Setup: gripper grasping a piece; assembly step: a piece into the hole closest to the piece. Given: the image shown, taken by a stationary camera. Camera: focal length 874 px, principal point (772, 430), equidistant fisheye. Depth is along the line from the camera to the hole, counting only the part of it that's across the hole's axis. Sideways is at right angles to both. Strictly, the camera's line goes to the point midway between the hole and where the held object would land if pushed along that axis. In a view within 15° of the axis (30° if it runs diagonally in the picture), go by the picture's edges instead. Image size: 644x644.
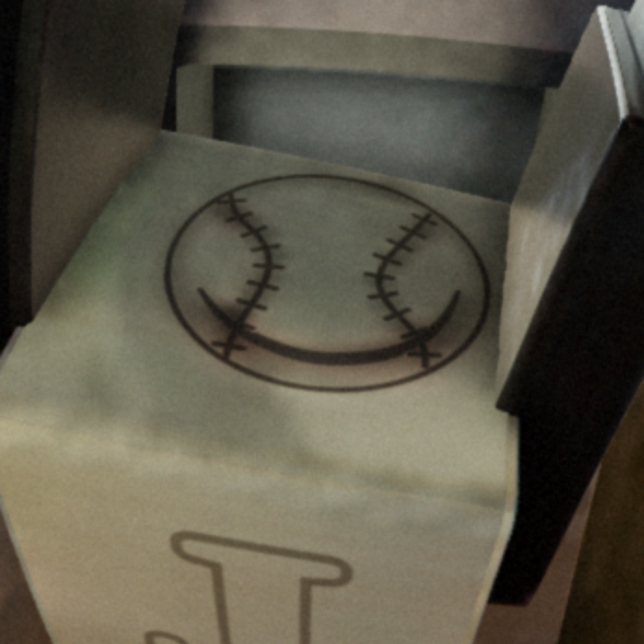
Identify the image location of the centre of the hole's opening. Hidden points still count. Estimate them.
(362, 249)

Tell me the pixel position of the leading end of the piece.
(315, 310)

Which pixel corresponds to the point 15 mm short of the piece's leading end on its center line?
(278, 442)

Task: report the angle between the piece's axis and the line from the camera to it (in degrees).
41

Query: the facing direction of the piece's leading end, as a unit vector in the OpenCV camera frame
[-0.18, -0.72, 0.66]

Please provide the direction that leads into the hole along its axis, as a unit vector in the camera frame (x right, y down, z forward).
[-0.32, -0.69, 0.65]

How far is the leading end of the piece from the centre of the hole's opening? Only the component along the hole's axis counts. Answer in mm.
5 mm

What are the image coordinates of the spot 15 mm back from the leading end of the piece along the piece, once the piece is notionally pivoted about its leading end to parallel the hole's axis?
(303, 434)

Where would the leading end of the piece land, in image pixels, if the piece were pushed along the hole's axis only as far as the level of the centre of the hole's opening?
(320, 276)

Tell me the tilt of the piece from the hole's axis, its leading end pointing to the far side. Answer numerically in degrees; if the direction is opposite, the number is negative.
-4

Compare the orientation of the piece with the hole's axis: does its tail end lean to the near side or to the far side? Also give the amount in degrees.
4° to the far side

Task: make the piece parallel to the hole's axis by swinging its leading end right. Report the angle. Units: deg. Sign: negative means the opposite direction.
-7

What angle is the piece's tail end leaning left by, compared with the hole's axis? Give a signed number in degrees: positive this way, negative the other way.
7

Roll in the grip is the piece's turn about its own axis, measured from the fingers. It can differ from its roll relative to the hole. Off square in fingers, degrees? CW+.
-3°

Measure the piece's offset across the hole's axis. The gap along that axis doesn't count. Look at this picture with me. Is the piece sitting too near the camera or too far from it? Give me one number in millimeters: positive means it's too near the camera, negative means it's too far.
-3 mm

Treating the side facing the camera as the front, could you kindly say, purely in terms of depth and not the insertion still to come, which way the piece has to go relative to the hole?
Toward the front

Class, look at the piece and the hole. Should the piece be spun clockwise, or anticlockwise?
anticlockwise

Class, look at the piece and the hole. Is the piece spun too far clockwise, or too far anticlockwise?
clockwise

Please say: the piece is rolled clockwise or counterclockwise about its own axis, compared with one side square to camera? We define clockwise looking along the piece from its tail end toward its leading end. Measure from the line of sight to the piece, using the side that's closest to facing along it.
counterclockwise

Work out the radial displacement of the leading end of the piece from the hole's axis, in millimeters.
5
